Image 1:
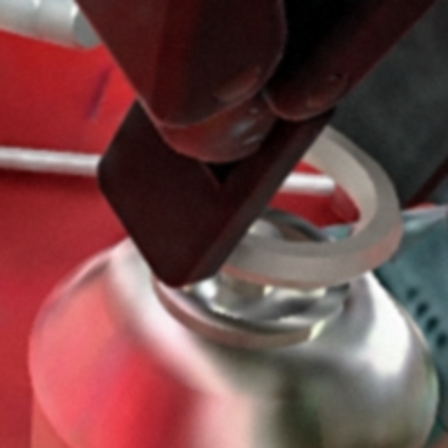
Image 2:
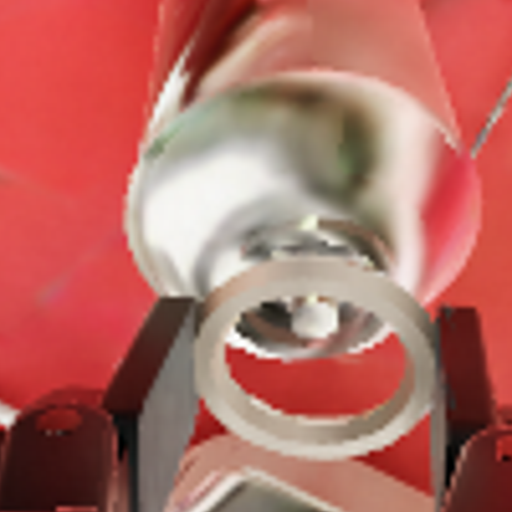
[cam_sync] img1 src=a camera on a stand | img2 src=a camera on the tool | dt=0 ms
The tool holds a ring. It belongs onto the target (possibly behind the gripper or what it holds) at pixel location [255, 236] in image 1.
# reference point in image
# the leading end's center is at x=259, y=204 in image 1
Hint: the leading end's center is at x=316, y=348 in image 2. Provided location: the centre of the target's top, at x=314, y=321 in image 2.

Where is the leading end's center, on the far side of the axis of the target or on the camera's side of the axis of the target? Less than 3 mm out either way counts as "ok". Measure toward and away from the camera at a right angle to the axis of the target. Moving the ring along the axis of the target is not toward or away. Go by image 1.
ok

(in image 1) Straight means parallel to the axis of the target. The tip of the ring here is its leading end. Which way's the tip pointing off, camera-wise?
Toward the camera.

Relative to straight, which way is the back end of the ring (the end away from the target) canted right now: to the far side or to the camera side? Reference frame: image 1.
Far side

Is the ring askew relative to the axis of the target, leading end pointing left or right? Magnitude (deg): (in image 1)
Left, 7.4°

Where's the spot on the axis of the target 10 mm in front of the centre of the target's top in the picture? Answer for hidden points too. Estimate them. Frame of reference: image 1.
x=265, y=183

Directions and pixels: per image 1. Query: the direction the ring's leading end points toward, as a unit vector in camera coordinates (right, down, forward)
[-0.22, 0.73, 0.65]

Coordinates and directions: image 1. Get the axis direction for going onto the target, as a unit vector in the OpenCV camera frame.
[-0.08, 0.71, 0.70]

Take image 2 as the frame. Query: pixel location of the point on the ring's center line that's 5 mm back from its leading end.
x=313, y=371

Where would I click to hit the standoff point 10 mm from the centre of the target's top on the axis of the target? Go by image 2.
x=318, y=366

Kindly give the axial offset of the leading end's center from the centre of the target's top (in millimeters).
6 mm

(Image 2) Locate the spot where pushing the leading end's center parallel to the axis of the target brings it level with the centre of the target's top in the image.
x=314, y=322

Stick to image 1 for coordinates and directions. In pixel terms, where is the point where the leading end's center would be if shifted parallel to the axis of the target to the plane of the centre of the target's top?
x=254, y=235
